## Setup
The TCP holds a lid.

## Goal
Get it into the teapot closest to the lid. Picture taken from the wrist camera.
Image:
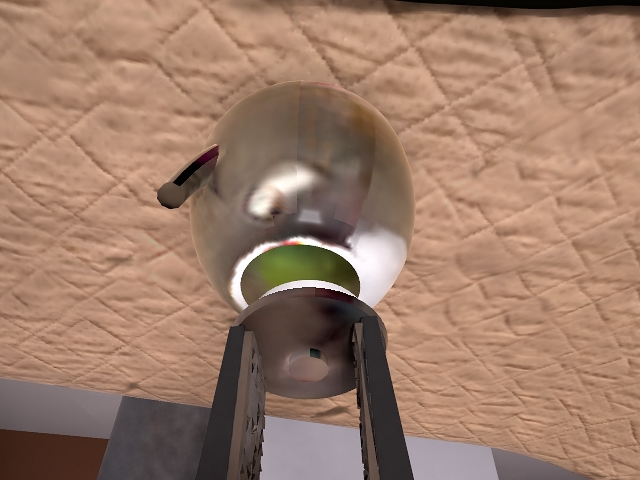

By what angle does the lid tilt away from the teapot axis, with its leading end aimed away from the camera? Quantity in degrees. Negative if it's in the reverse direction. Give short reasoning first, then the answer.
If it were straight, the lid would be seen about 51° from end-on
It's seen about 47° from end-on
Its tail end leans 51 - 47 = 4° towards the camera, so its leading end points away from the camera
Answer: 4

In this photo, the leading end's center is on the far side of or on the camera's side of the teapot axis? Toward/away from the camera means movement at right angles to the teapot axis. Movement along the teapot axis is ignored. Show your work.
Leading end at (308, 323), teapot at (300, 288)
Gap along the axis ≈ 17.4 mm
Pushed straight in, it lands at (309, 281)
Its miss has a component of 7.2 px towards the camera
Scale that way ≈ 2.11 px/mm
Offset = 7.2 / 2.11 = 3.4 mm
Answer: camera's side

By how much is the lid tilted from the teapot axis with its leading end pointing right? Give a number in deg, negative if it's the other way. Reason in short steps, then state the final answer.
Leading end at (308, 323)
10 mm back along its center line: (308, 349)
If it were straight, that would be at (308, 350)
The difference has a component of 0.6 px right
At about 3.48 px/mm, that's 0.6 / 3.48 = 0.2 mm
Its tail end leans asin(0.2 / 10) = 1° that way, so its leading end points left
Answer: -1

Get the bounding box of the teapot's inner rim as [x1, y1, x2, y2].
[240, 244, 360, 327]

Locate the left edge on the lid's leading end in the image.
(249, 322)

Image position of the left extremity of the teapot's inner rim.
(240, 287)

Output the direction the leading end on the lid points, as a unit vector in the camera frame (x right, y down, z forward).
[-0.02, -0.61, 0.79]

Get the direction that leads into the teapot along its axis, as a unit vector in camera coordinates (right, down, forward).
[0.00, -0.67, 0.75]

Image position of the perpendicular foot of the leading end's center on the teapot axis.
(298, 330)
